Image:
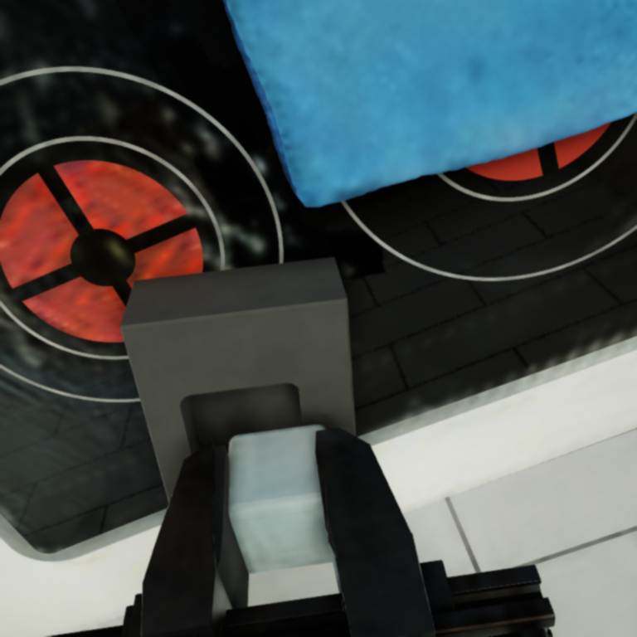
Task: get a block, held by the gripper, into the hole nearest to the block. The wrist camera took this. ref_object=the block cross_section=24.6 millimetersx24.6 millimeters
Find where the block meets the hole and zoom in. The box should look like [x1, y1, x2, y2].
[150, 317, 470, 637]
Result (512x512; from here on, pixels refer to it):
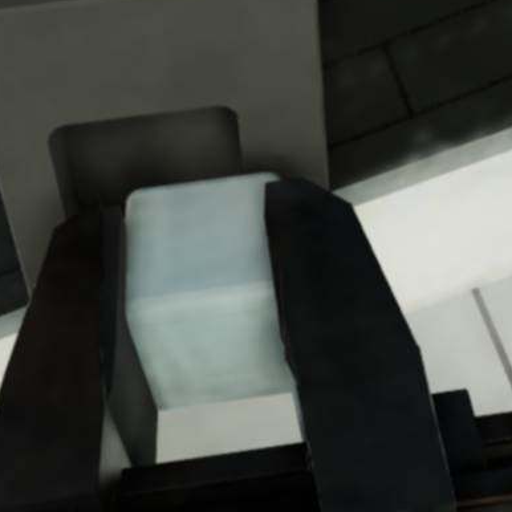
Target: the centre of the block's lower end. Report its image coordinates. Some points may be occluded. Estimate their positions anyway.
(213, 227)
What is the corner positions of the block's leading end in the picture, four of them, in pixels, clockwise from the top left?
(125, 184), (279, 164), (294, 266), (152, 285)
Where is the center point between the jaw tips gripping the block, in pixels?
(211, 243)
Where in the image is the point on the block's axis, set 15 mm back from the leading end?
(216, 303)
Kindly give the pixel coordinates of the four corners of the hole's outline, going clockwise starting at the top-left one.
(44, 127), (237, 103), (253, 245), (77, 269)
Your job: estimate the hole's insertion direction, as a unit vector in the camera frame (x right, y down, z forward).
[-0.11, -0.50, 0.86]
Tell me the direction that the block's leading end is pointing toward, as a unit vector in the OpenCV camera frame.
[-0.08, -0.57, 0.82]
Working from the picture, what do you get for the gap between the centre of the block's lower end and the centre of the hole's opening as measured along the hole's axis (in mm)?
4.5
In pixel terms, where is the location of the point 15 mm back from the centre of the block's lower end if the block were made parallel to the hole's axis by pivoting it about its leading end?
(219, 296)
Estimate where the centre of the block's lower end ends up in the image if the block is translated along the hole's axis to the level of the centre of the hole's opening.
(211, 208)
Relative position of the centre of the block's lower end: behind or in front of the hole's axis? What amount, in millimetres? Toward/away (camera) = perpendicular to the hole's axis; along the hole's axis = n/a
4.9 mm behind
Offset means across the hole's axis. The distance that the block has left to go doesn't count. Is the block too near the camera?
No
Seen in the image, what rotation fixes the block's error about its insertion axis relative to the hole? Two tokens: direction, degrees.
clockwise 2
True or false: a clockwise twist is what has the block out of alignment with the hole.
False
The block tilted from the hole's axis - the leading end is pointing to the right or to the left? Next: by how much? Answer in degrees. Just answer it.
2° right
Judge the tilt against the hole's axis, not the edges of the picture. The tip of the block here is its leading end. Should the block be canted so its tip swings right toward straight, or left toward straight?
Left
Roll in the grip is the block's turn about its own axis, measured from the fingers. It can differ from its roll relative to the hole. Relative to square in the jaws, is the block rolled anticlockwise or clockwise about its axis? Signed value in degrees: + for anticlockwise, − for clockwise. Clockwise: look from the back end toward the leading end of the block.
-2
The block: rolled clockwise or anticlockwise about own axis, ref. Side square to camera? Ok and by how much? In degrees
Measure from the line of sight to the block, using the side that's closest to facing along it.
6° anticlockwise
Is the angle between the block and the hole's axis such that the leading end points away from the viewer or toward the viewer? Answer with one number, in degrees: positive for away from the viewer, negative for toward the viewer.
-5
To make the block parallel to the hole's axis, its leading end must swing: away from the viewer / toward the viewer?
Away
